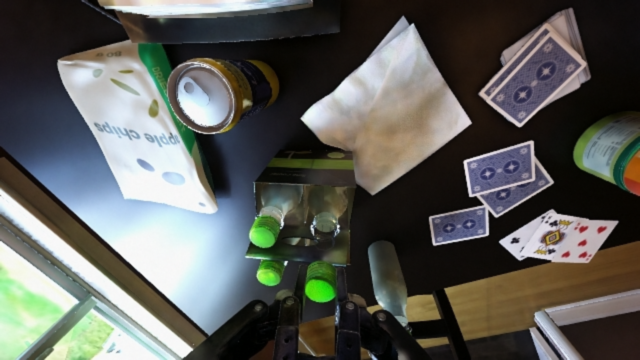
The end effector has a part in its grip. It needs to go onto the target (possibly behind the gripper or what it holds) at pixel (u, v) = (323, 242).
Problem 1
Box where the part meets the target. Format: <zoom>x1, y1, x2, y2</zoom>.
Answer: <zoom>270, 210, 370, 310</zoom>
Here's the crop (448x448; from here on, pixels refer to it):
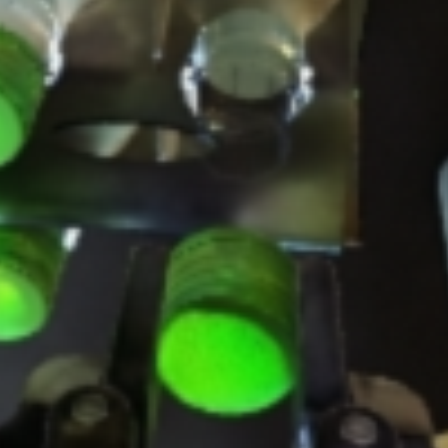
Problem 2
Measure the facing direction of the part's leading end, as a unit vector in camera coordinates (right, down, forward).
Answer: [0.04, -0.33, 0.94]
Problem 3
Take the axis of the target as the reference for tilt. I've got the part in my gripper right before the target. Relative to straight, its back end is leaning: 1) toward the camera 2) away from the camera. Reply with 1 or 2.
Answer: 1
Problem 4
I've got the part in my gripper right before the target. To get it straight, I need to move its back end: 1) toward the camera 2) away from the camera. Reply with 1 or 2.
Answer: 2
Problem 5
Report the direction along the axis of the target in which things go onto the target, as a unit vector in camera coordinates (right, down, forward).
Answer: [0.07, -0.45, 0.89]
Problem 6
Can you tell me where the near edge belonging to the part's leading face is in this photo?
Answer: (236, 225)
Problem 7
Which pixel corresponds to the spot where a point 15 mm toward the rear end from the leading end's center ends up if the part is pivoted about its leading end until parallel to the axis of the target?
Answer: (225, 355)
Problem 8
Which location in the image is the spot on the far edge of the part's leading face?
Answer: (226, 340)
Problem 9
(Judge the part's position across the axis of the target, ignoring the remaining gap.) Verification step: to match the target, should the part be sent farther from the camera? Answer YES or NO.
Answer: NO
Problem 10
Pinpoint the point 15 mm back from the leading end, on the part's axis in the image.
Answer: (228, 347)
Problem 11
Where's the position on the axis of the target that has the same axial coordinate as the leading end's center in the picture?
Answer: (232, 260)
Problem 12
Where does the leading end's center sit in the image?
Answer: (231, 284)
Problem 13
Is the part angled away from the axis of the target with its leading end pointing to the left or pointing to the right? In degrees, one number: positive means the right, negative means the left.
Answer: -1.2
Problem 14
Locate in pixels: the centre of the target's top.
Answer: (241, 145)
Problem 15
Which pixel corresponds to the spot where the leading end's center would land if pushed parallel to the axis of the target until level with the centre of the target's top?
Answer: (241, 168)
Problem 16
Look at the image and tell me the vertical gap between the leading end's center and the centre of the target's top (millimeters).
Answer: 29.9 mm
